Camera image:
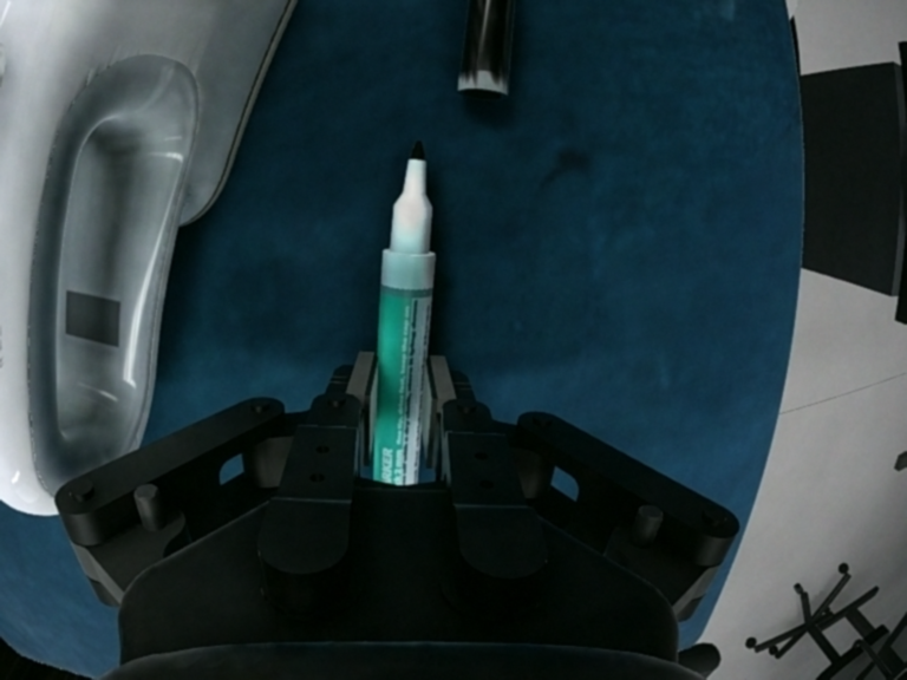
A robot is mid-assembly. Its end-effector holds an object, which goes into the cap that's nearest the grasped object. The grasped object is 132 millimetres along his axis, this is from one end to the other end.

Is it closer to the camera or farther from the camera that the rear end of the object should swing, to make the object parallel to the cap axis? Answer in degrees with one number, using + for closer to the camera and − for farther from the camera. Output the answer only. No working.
-0.6
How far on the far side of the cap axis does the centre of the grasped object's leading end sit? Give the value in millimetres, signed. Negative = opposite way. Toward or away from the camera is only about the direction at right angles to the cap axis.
-5.9
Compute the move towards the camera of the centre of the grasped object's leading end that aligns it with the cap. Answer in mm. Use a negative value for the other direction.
-5.9
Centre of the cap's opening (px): (482, 95)
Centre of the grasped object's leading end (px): (419, 141)
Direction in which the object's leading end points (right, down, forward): [0.09, -0.95, -0.29]
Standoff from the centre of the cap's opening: 17.7 mm
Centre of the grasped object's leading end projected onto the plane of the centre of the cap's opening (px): (424, 85)
